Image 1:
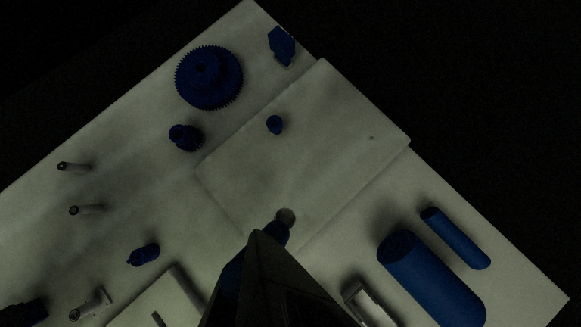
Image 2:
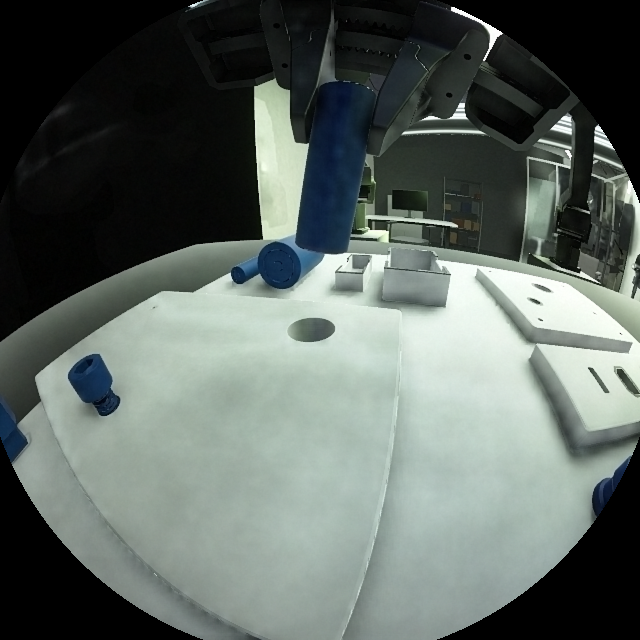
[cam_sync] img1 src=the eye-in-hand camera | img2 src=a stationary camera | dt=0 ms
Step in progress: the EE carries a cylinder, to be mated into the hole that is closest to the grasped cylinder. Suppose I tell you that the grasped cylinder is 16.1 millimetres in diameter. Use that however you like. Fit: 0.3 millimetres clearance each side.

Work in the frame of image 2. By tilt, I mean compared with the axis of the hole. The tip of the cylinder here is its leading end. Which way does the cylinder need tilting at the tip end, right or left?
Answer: Right
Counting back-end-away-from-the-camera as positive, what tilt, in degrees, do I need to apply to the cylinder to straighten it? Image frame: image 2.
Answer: 5 degrees
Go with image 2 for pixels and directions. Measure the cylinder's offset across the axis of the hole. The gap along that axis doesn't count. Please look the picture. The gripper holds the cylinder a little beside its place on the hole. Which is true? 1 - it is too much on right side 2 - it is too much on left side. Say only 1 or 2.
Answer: 1
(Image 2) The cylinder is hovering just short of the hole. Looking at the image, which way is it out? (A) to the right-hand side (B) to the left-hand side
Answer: A
